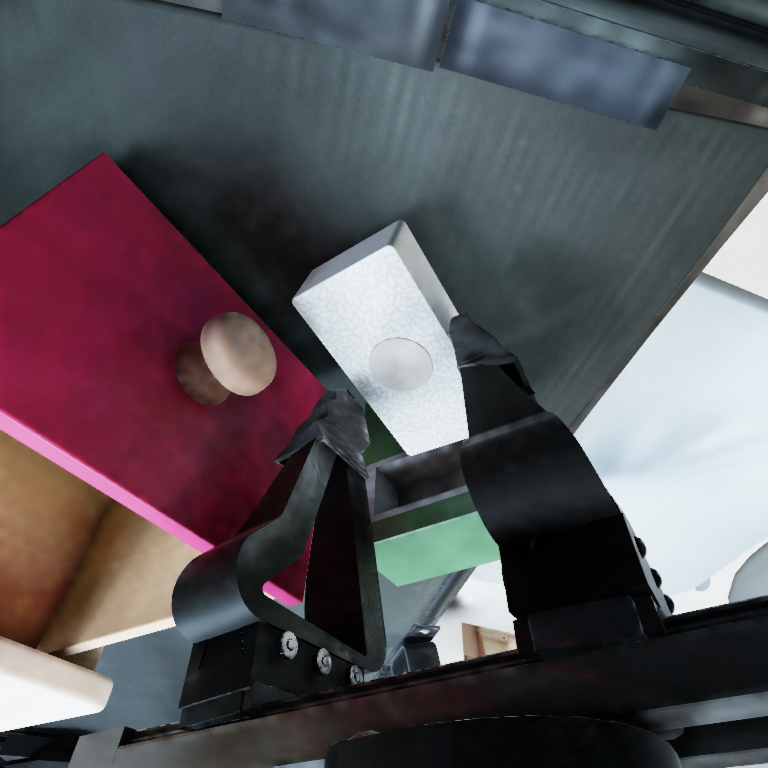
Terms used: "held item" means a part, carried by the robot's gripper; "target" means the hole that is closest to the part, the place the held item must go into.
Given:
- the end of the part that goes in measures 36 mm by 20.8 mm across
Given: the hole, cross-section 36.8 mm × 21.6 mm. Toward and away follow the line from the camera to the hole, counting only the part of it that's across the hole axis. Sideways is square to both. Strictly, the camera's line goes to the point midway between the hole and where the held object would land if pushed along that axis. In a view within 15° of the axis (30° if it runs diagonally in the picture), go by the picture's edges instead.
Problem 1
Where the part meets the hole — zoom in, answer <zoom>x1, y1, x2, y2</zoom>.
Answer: <zoom>250, 200, 670, 620</zoom>
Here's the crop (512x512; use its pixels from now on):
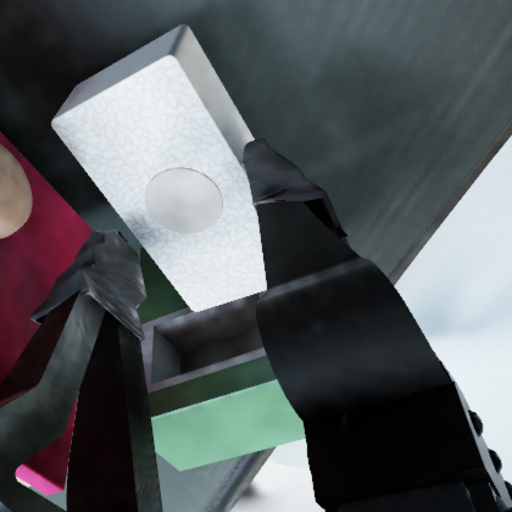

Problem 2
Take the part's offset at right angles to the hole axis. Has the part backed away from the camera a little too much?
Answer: Yes

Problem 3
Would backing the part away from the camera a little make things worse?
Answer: Yes

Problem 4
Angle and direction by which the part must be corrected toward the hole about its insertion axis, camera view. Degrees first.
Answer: 5° counterclockwise

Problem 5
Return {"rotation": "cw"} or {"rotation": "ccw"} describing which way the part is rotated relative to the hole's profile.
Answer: {"rotation": "cw"}

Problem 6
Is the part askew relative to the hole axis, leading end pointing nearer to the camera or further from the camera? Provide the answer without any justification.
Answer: Nearer

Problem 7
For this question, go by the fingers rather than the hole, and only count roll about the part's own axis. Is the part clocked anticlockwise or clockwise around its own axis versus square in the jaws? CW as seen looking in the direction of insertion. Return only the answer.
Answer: Clockwise

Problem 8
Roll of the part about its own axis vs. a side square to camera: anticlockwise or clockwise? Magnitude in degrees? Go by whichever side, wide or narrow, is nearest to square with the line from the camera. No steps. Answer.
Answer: Clockwise, 25°
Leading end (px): [251, 272]
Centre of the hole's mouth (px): [204, 335]
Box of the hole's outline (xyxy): [150, 287, 265, 384]
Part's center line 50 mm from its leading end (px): [160, 137]
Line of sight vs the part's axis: 56°
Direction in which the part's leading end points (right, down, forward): [0.53, 0.73, 0.43]
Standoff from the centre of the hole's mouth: 0.006 m
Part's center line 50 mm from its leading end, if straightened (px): [161, 151]
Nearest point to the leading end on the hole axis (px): [195, 325]
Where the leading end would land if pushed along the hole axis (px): [259, 283]
